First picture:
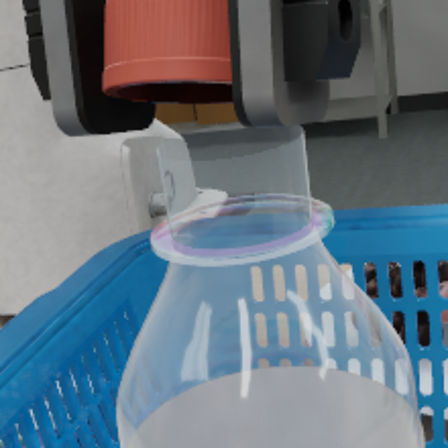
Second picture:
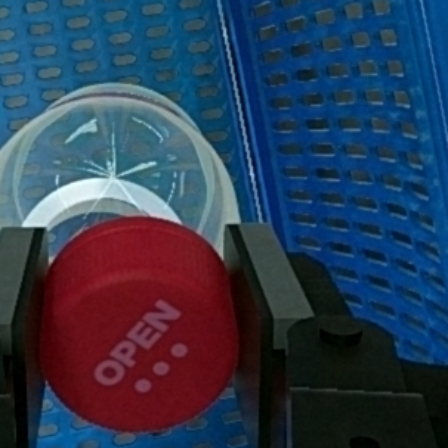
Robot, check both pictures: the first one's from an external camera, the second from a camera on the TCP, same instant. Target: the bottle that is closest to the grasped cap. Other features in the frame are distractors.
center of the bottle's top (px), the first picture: (240, 222)
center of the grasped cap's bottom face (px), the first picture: (190, 93)
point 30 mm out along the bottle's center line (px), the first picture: (216, 45)
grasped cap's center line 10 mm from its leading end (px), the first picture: (190, 31)
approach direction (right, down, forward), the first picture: [0.15, 0.91, 0.39]
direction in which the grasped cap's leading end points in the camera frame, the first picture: [-0.01, 1.00, 0.10]
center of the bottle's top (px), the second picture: (102, 269)
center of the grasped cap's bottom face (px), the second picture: (137, 298)
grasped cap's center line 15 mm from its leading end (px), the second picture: (139, 358)
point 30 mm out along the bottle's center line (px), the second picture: (96, 311)
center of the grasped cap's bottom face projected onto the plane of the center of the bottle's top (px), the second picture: (136, 268)
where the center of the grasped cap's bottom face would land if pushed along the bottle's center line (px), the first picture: (210, 222)

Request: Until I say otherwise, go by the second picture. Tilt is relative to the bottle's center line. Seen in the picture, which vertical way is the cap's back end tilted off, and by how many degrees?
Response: Down, 20°

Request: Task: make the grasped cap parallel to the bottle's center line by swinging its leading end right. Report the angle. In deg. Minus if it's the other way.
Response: 1

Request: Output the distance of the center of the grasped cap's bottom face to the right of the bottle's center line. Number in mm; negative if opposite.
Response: 6.0

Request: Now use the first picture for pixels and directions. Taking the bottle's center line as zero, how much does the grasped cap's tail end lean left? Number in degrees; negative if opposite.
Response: -9

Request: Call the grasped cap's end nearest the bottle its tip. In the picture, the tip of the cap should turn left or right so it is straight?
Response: right
